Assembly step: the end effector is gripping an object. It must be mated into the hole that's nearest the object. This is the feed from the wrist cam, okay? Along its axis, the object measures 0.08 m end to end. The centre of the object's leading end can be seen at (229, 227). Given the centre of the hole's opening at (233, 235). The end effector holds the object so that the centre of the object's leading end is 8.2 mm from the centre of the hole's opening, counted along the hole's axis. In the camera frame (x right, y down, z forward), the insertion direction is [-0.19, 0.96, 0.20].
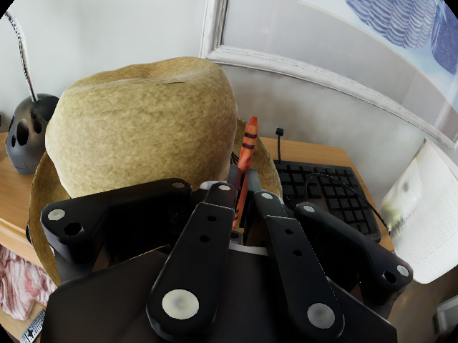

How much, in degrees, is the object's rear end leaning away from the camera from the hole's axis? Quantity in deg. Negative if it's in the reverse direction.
-8.4

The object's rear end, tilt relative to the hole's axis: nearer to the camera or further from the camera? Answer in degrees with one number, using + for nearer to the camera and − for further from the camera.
8.4

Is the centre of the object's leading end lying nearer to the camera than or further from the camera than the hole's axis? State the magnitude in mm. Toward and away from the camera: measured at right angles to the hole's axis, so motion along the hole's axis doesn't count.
3.6 mm nearer

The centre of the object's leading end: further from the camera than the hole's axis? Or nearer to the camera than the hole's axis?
nearer

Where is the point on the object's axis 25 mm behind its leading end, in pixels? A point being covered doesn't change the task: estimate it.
(236, 198)

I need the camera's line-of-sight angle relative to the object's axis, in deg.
53.6

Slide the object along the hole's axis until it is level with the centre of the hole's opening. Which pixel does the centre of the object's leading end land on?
(227, 236)
